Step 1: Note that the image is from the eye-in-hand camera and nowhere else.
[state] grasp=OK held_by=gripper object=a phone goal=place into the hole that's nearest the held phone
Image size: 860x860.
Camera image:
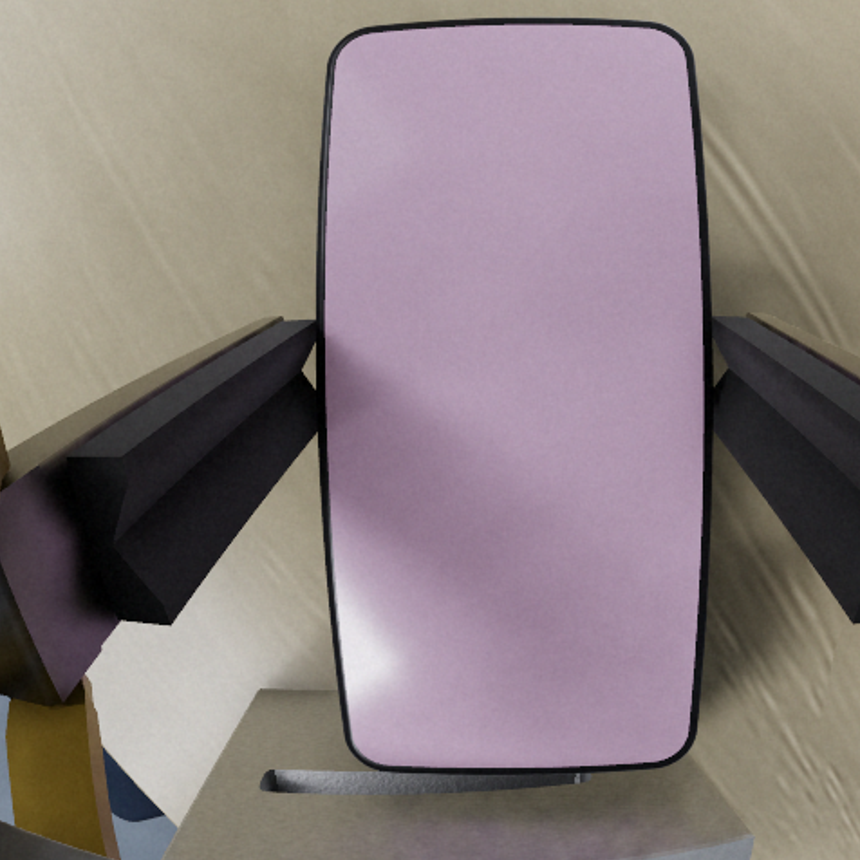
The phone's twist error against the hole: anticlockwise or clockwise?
The twist error is clockwise.
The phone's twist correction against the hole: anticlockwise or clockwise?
The twist correction is anticlockwise.
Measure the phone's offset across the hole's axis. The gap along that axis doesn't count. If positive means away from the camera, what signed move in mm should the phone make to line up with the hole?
+7.1 mm
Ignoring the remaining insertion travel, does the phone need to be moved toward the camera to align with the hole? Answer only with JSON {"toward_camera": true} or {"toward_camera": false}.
{"toward_camera": false}
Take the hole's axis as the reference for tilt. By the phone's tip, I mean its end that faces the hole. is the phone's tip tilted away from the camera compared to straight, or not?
yes
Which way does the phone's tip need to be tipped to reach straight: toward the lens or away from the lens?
Toward the lens, by 2°.
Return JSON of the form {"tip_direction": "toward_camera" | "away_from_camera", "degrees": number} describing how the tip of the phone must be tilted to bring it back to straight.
{"tip_direction": "toward_camera", "degrees": 2}
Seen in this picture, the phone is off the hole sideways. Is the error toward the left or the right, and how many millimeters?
Toward the right, 21.3 mm
